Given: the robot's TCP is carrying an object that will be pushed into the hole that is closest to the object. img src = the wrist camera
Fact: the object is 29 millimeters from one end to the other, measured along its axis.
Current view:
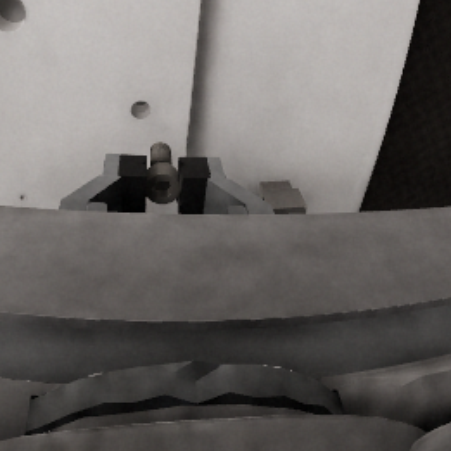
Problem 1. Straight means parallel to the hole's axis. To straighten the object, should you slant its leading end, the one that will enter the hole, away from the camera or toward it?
toward
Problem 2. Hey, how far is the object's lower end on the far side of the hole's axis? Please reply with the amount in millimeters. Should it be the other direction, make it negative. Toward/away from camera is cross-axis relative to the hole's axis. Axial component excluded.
2.4
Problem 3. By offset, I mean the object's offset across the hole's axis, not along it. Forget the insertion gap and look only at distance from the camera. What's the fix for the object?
Move it toward the camera.
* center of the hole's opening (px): [140, 110]
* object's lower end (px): [160, 150]
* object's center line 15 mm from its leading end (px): [161, 169]
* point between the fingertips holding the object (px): [161, 170]
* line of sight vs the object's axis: 28.3°
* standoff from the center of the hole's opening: 30.4 mm
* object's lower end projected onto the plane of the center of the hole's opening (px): [157, 114]
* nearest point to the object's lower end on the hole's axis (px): [141, 146]
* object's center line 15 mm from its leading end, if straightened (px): [162, 172]
